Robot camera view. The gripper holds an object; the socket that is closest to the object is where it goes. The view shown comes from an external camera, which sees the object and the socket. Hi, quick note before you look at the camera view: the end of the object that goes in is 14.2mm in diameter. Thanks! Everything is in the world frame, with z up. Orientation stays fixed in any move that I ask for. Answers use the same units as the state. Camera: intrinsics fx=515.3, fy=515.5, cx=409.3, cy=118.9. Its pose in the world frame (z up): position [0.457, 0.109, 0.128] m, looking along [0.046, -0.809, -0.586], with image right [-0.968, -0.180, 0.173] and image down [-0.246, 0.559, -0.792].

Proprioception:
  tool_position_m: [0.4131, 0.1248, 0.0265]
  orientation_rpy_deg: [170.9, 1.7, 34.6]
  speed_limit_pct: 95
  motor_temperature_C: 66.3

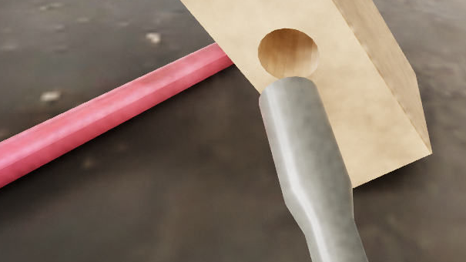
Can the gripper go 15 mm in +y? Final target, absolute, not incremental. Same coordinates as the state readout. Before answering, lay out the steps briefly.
Now at [0.4131, 0.1248, 0.0265]
Move by [0.0000, 0.0150, 0.0000]
x: 0.4131 + 0.0000 = 0.4131
y: 0.1248 + 0.0150 = 0.1398
z: 0.0265 + 0.0000 = 0.0265
=> [0.4131, 0.1398, 0.0265]
